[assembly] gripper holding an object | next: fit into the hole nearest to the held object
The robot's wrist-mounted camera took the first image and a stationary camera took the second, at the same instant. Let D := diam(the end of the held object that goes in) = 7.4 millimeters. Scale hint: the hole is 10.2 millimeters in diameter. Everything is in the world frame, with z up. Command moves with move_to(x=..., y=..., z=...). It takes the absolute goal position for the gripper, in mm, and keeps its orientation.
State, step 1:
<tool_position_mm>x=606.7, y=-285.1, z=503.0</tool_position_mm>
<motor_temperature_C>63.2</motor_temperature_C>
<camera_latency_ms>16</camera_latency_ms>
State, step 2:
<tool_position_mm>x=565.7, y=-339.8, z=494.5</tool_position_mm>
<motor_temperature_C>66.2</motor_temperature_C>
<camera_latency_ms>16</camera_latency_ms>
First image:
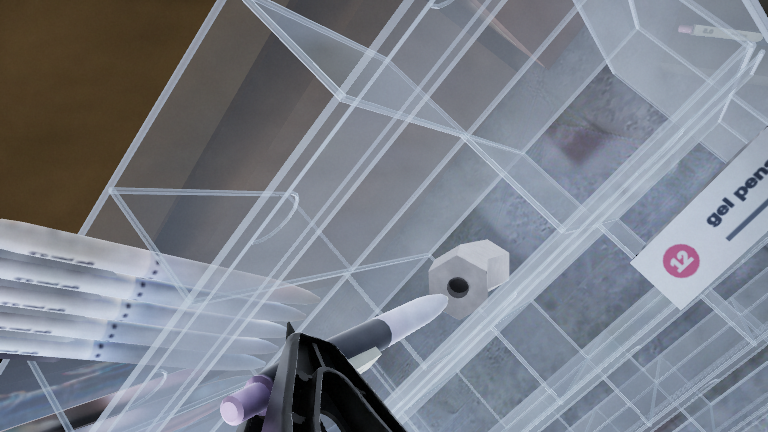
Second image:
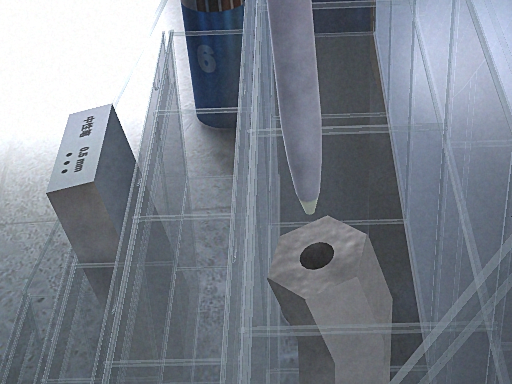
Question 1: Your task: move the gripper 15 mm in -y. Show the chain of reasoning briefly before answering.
Now at x=565.7, y=-339.8, z=494.5
Move by x=0.0, y=-15.0, z=0.0
x: 565.7 + 0.0 = 565.7
y: -339.8 - 15.0 = -354.8
z: 494.5 + 0.0 = 494.5
=> move_to(x=565.7, y=-354.8, z=494.5)
